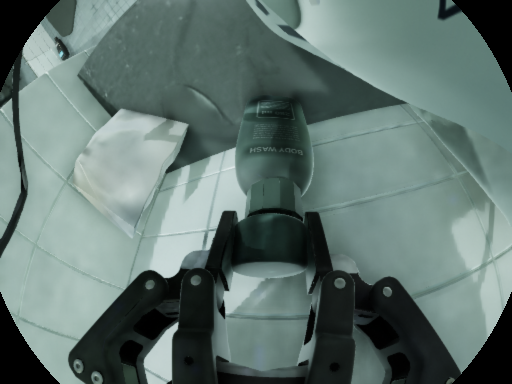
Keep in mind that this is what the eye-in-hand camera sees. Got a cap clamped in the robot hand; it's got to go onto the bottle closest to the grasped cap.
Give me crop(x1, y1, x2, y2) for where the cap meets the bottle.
crop(210, 200, 330, 320)
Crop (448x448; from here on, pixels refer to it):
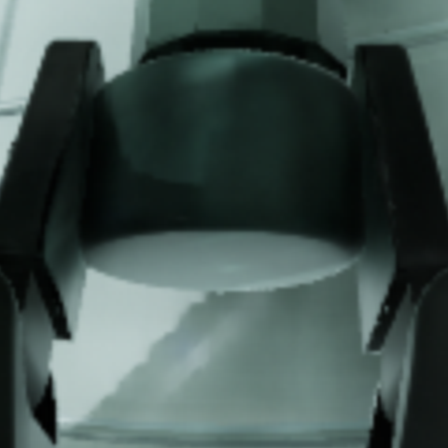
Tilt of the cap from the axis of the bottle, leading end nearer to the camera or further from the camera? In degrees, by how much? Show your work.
If it were straight, the cap would be seen about 64° from end-on
It's seen about 63° from end-on
Its back end leans 64 - 63 = 1° nearer to the camera, so its leading end points further from the camera
Answer: 1 degree further
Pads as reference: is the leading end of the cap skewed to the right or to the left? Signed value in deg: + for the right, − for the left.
0
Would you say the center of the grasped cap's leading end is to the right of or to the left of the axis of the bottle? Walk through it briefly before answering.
Leading end at [227, 107], bottle at [238, 88]
Gap along the axis ≈ 4.4 mm
Pushed straight on, it lands at [227, 80]
Its miss has a component of 11.2 px to the left
Scale that way ≈ 6.76 px/mm
Offset = 11.2 / 6.76 = 1.7 mm
Answer: left
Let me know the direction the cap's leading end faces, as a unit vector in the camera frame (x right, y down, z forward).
[0.06, -0.79, 0.62]
